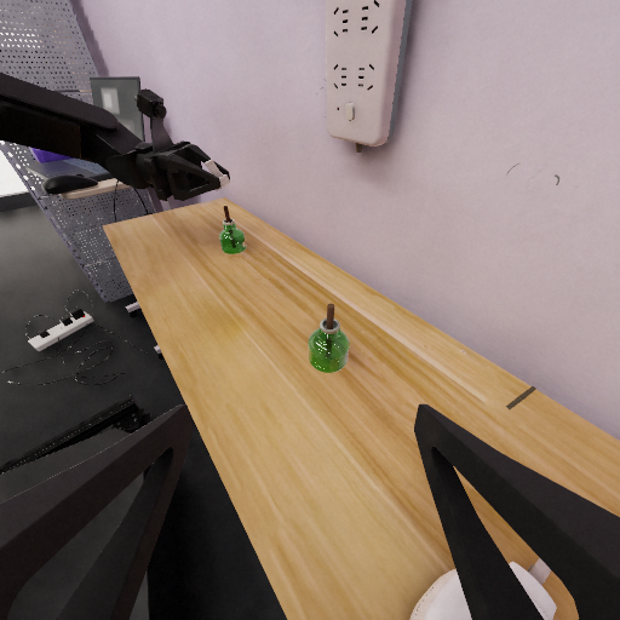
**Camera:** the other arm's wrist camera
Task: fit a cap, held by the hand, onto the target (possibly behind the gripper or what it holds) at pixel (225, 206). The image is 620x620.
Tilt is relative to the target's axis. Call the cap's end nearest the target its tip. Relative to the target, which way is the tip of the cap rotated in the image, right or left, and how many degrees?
Right, 21 degrees
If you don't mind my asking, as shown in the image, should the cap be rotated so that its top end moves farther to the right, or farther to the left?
Its top end should move 21° farther to the right.
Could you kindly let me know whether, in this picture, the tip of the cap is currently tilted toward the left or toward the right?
The tip is tilted toward the right.
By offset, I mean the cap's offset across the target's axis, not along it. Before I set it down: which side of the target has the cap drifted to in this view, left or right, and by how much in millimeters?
Right, 3.9 millimeters
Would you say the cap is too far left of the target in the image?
No
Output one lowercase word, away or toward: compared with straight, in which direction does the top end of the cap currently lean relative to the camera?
away
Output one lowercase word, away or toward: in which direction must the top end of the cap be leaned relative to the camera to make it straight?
toward
